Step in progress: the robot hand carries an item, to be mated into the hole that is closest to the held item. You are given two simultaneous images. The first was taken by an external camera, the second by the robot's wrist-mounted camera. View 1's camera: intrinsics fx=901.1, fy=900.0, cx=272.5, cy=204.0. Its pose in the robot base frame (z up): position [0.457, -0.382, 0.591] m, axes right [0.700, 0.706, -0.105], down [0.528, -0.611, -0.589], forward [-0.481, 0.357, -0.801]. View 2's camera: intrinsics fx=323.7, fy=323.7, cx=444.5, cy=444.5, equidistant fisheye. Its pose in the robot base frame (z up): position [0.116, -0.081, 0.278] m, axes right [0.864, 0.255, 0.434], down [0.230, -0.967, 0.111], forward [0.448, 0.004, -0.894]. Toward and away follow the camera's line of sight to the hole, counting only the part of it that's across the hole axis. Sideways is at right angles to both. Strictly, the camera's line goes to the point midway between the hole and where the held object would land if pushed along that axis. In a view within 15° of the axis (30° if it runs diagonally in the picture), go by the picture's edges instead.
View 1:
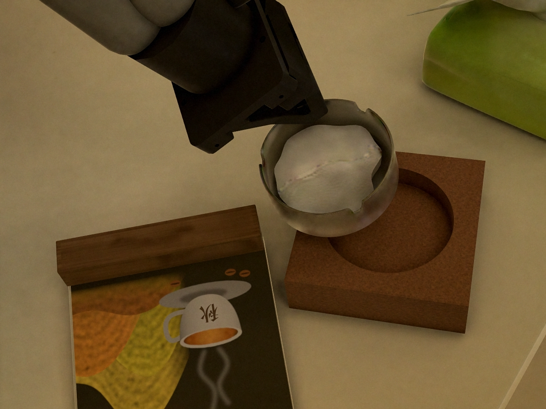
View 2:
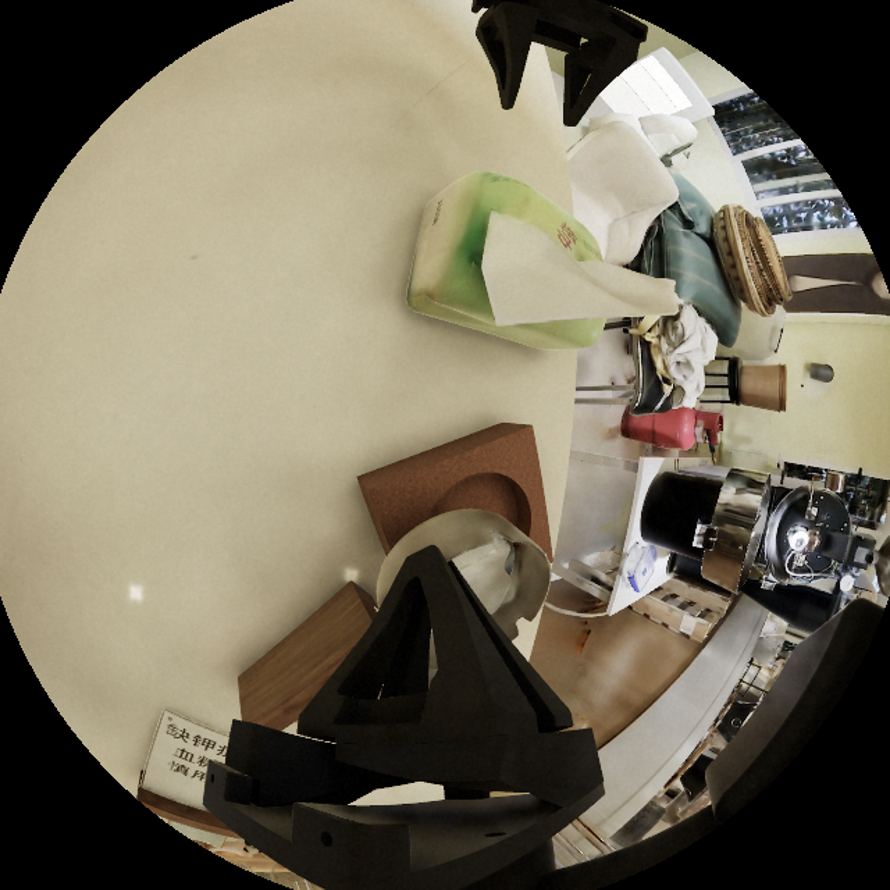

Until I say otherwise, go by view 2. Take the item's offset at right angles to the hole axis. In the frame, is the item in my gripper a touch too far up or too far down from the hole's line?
down
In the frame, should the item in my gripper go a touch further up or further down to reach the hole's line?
up
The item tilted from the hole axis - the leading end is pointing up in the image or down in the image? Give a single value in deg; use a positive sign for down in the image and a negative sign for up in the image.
-9
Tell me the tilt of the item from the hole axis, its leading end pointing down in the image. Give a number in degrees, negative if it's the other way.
-9
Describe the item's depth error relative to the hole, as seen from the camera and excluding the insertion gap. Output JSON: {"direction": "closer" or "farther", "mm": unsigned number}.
{"direction": "closer", "mm": 20.6}
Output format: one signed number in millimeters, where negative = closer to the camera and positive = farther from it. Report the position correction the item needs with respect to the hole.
20.6
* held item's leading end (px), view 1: (333, 180)
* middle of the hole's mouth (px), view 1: (388, 217)
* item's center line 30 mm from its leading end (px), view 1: (325, 155)
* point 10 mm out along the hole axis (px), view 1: (388, 208)
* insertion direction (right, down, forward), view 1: [0.11, 0.59, 0.80]
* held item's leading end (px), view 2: (452, 576)
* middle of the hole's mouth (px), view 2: (481, 536)
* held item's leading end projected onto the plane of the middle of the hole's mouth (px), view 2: (431, 554)
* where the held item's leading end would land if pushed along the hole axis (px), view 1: (335, 206)
